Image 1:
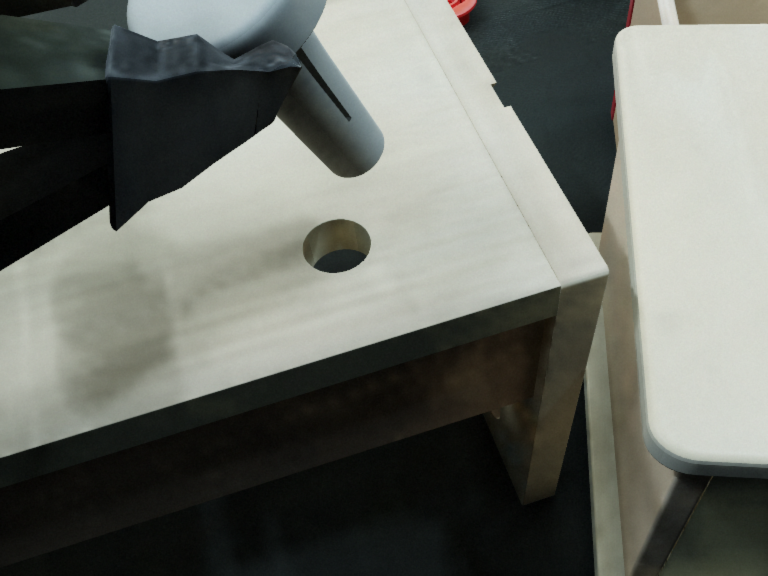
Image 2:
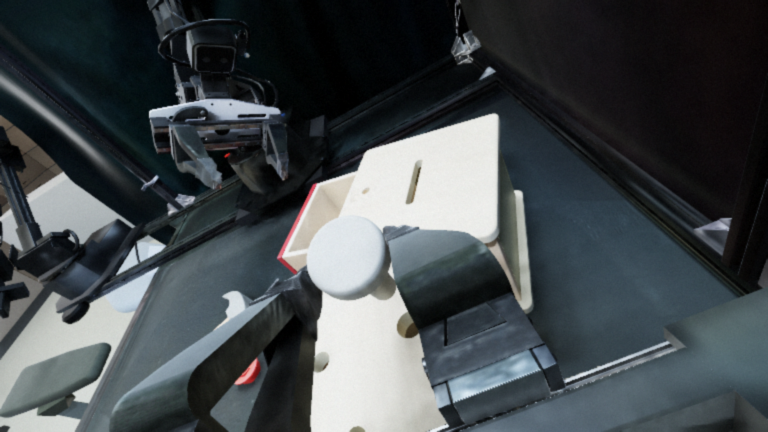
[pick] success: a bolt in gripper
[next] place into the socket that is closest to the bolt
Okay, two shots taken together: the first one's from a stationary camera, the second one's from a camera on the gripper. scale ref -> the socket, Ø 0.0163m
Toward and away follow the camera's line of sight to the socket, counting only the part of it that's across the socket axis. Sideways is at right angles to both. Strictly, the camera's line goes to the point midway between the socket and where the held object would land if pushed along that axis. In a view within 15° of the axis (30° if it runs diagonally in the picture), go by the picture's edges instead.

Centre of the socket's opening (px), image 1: (336, 245)
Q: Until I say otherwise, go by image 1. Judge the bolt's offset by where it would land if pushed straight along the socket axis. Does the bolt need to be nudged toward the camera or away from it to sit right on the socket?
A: Toward it
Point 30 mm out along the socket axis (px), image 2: (386, 296)
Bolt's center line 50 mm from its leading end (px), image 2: (348, 256)
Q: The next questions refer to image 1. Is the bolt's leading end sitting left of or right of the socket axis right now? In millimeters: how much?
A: Right, 8.2 mm
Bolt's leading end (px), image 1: (355, 150)
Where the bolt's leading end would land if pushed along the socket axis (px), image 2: (405, 312)
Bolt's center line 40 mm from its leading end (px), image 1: (258, 33)
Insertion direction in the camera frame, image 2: [0.45, 0.66, 0.60]
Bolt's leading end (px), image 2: (384, 287)
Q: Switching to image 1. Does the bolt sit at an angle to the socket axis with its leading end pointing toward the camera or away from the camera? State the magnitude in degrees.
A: Away, 9°
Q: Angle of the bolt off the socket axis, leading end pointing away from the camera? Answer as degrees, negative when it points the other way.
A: +9
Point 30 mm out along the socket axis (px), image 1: (317, 155)
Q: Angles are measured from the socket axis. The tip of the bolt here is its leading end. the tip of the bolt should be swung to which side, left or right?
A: left
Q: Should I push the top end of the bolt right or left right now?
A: Right
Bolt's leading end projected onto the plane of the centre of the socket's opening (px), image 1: (368, 231)
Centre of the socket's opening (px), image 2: (410, 324)
